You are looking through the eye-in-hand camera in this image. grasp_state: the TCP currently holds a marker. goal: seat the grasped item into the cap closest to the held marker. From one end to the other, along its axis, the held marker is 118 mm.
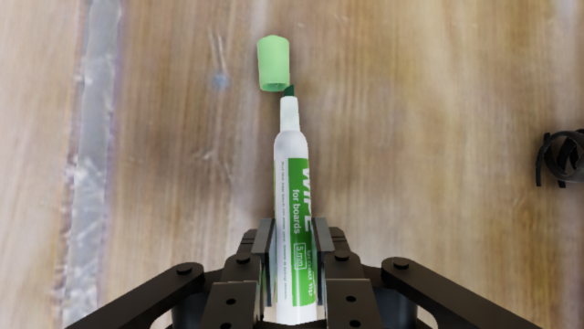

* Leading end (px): (290, 84)
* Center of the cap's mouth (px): (274, 87)
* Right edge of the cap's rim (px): (287, 86)
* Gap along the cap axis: 4 mm
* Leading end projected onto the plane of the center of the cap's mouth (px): (289, 75)
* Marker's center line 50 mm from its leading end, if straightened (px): (295, 189)
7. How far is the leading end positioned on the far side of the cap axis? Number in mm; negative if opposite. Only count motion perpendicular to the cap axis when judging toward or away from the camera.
-16
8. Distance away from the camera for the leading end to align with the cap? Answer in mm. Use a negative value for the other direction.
+16
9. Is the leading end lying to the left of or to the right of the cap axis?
Right
